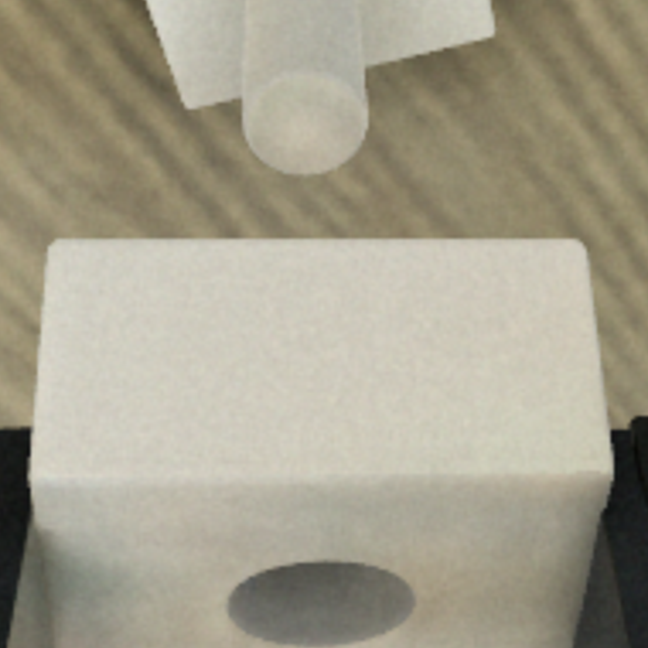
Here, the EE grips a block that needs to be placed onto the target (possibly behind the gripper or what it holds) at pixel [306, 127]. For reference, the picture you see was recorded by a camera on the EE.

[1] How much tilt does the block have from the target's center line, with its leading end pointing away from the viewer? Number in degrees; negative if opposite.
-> -20

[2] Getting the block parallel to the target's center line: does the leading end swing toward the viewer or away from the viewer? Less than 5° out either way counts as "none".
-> away

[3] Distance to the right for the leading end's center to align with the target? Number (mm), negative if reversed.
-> -0.1

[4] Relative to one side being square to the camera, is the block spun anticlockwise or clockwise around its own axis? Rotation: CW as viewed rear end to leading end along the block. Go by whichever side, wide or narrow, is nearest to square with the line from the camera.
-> clockwise

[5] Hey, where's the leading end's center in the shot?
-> [314, 375]

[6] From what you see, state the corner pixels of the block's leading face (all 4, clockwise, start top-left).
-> [41, 232], [593, 230], [538, 492], [76, 499]

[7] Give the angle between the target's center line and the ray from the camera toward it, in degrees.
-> 31

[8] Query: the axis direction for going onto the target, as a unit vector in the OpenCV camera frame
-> [-0.07, -0.49, 0.87]

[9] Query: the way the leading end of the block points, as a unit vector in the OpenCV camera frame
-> [-0.05, -0.76, 0.65]

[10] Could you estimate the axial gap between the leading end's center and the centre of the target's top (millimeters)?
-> 30.4

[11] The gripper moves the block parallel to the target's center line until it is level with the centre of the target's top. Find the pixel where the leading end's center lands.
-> [306, 118]
